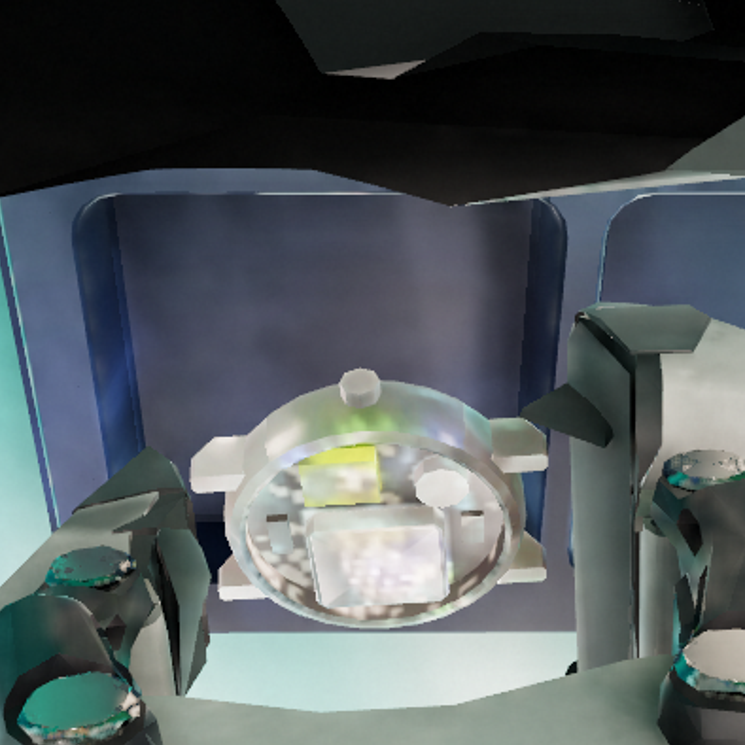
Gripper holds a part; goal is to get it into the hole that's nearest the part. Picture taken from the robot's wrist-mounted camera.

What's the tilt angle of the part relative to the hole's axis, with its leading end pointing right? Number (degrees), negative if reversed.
-1
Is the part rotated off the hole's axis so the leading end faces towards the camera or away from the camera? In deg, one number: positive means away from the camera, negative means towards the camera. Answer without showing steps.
-8
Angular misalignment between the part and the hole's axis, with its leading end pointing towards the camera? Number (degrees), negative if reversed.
8
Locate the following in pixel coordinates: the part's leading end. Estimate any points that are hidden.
[374, 481]
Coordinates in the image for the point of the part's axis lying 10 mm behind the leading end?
[375, 539]
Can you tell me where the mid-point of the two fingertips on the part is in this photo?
[373, 508]
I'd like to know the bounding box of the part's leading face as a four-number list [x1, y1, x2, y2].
[233, 373, 517, 574]
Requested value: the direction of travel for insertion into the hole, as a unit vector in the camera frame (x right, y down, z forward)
[0.00, -0.61, 0.79]
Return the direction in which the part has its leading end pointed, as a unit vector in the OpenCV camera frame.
[-0.01, -0.72, 0.69]
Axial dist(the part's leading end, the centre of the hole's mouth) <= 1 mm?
no
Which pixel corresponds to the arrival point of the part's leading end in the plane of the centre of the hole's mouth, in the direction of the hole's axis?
[375, 407]
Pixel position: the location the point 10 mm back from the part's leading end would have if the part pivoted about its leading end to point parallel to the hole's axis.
[374, 530]
